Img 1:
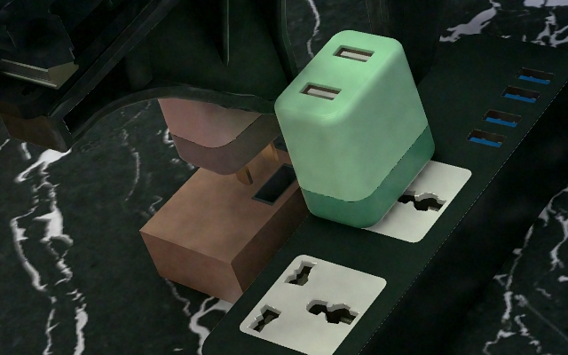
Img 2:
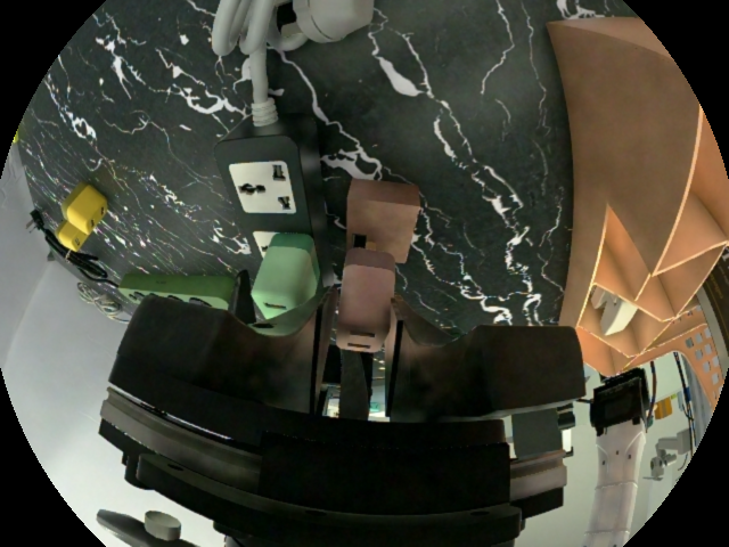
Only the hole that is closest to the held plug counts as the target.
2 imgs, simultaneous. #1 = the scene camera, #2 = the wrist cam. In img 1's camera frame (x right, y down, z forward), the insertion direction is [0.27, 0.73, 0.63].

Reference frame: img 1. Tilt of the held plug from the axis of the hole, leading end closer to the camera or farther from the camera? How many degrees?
closer, 2°
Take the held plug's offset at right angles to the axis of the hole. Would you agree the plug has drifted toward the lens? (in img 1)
No
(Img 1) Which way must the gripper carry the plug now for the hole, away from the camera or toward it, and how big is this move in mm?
Toward the camera, 5.9 mm.
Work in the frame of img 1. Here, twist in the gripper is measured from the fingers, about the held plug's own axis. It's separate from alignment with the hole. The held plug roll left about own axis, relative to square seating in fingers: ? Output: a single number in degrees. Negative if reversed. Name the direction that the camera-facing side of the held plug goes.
+6
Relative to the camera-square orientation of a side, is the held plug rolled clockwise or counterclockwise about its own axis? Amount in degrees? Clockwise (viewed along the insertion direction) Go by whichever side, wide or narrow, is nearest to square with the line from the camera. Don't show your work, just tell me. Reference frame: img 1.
counterclockwise, 34°
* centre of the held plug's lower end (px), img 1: (259, 171)
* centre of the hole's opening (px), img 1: (278, 184)
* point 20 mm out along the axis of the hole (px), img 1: (261, 138)
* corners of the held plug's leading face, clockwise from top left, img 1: (238, 182), (266, 156), (280, 161), (251, 187)
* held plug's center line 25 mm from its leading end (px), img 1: (237, 112)
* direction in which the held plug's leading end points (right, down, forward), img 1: [0.27, 0.75, 0.60]
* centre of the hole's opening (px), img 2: (358, 244)
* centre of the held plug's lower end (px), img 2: (369, 249)
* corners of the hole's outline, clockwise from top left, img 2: (352, 234), (365, 236), (364, 253), (352, 251)
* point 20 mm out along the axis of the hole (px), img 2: (355, 268)
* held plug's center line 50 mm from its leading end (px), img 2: (362, 321)
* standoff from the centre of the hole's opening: 3.0 mm
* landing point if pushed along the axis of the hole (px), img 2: (370, 245)
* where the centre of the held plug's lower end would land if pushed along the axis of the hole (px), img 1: (261, 178)
